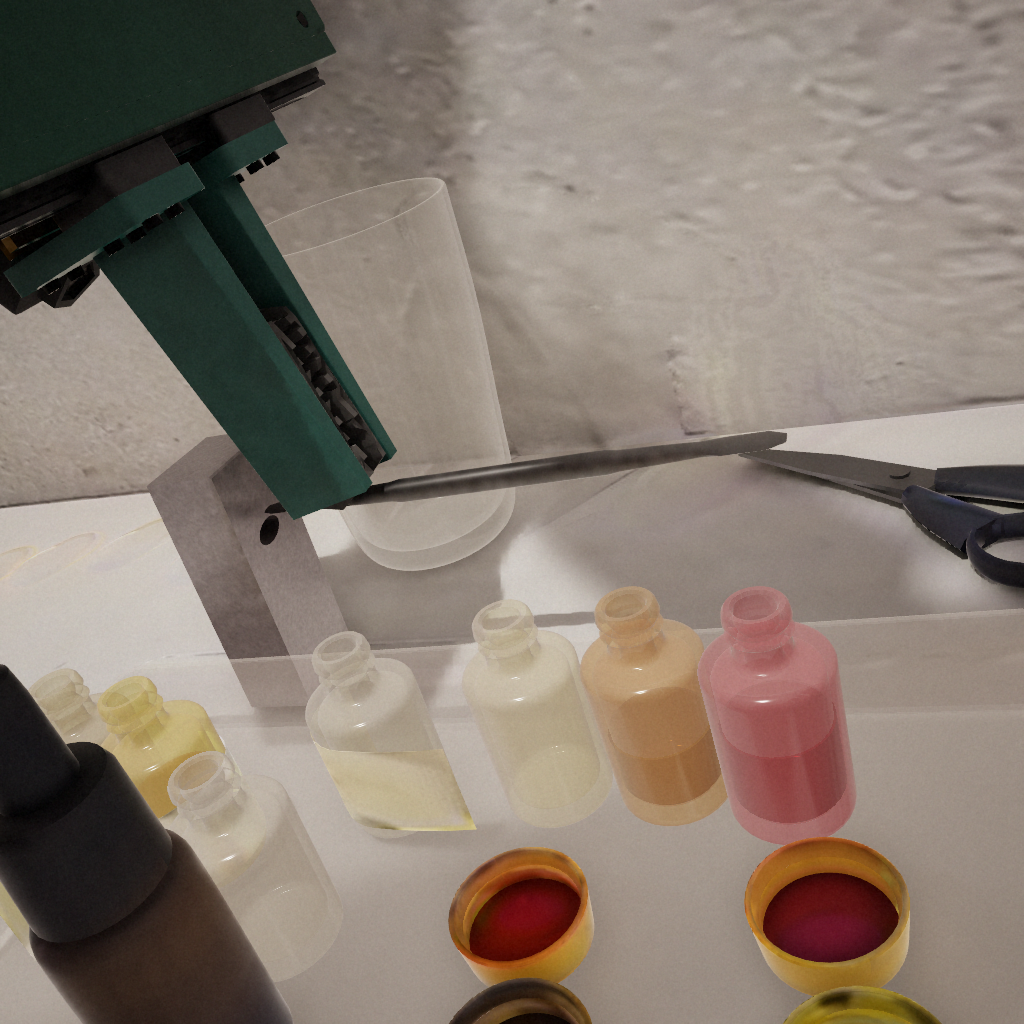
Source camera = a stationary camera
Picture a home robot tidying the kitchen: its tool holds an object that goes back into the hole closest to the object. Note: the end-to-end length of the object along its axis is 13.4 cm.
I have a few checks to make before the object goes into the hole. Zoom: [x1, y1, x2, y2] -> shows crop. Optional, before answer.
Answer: [210, 440, 330, 560]
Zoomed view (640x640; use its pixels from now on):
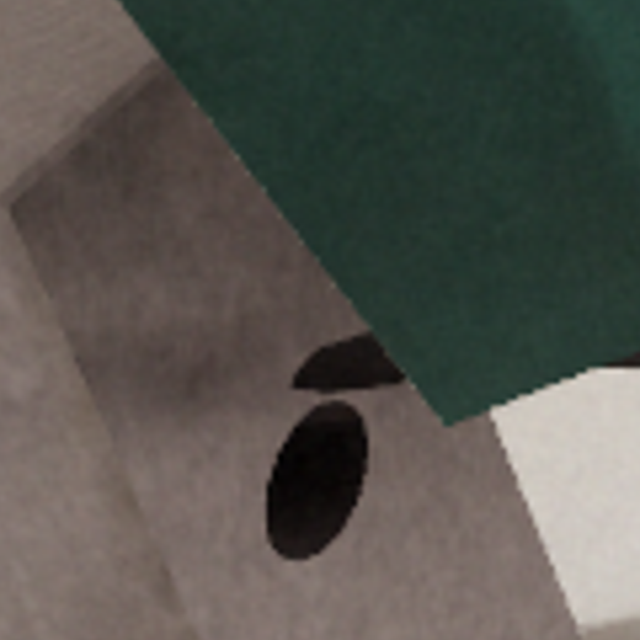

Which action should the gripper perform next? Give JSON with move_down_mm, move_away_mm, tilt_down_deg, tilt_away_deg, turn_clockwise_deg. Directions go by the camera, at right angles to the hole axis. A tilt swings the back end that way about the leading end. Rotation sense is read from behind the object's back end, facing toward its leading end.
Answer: {"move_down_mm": 5.6, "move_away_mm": 2.9, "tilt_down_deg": 1, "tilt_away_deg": 1, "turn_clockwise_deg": 0}

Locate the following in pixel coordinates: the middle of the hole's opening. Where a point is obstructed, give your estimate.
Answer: (317, 480)

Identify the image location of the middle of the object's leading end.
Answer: (308, 367)

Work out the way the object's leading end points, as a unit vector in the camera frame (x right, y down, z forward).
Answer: [-0.91, 0.11, 0.39]

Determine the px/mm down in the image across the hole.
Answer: 20.0

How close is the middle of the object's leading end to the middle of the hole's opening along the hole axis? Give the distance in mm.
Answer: 2.4 mm

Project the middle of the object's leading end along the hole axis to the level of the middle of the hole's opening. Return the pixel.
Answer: (269, 371)
